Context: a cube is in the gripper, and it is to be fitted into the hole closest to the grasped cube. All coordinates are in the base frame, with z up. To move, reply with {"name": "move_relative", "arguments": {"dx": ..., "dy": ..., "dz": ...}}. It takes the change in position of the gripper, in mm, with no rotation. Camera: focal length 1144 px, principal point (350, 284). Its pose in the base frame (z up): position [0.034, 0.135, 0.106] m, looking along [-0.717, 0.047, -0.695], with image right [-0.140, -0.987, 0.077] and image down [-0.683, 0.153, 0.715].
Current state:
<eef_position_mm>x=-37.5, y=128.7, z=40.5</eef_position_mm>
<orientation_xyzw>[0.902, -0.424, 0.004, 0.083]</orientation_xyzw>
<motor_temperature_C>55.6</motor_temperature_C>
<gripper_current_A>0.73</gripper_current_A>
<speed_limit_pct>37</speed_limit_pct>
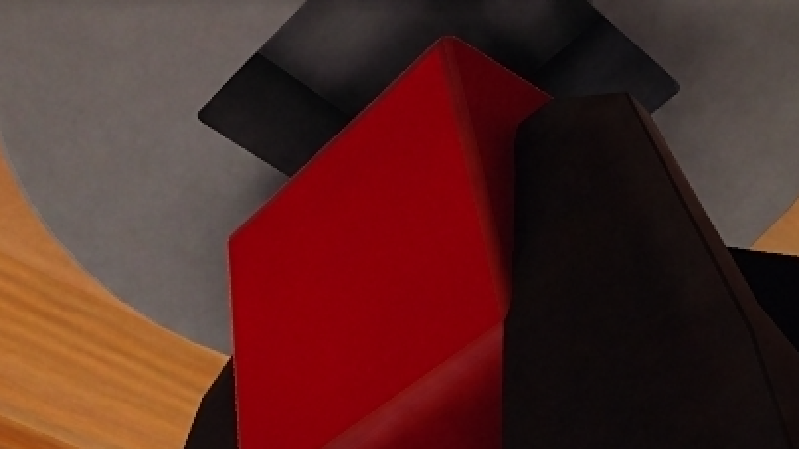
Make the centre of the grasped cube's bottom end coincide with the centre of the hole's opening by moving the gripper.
{"name": "move_relative", "arguments": {"dx": 5.4, "dy": -0.4, "dz": -7.5}}
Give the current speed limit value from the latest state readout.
37%
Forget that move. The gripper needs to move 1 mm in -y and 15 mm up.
{"name": "move_relative", "arguments": {"dx": 0.0, "dy": -1.0, "dz": 15.0}}
